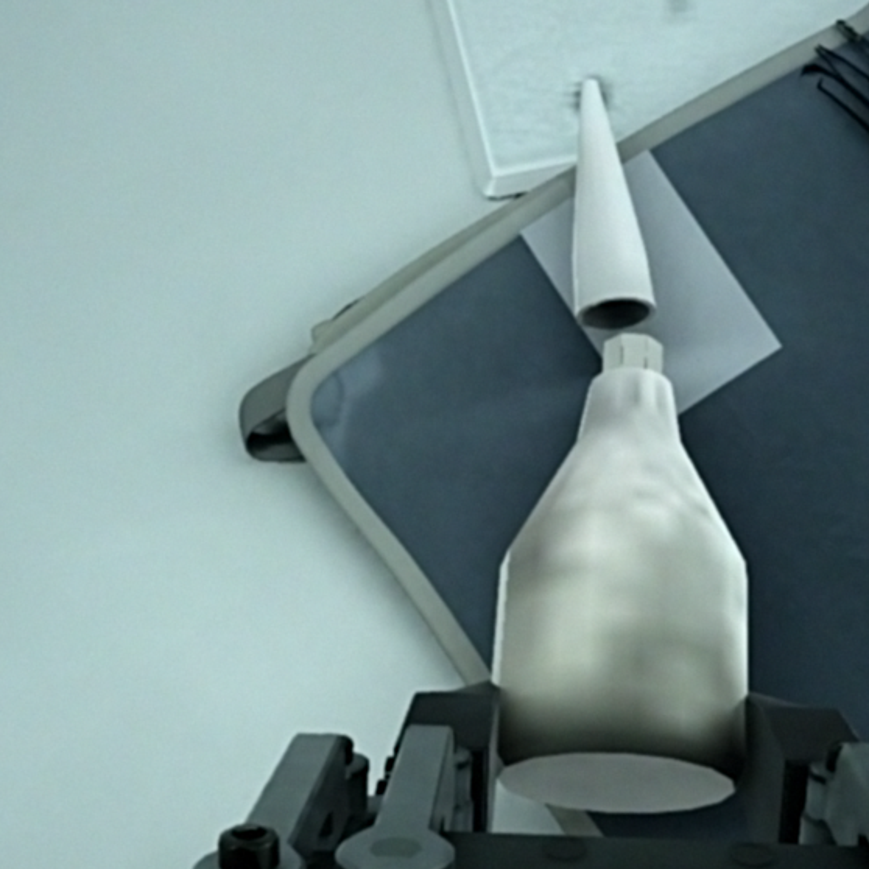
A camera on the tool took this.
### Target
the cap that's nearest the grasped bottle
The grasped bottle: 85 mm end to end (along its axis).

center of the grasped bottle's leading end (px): (632, 350)
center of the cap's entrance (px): (615, 314)
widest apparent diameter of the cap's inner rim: 69 px
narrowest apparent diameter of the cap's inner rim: 29 px
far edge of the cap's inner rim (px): (617, 328)
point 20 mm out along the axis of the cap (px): (626, 412)
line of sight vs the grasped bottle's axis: 57 degrees
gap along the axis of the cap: 7.4 mm
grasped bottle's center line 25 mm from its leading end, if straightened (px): (647, 473)
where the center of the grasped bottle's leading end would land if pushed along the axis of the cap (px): (628, 314)

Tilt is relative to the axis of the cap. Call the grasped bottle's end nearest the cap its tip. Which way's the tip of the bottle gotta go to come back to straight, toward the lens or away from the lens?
Toward

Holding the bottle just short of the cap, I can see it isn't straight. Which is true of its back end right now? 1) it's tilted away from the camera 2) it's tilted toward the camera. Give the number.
2

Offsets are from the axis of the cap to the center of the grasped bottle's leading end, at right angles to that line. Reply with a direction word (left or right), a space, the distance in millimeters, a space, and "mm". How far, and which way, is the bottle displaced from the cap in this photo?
right 2.5 mm

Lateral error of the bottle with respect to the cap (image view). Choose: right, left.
Right

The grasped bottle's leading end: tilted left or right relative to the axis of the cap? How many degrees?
right, 8 degrees

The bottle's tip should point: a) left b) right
a
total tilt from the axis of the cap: 13 degrees
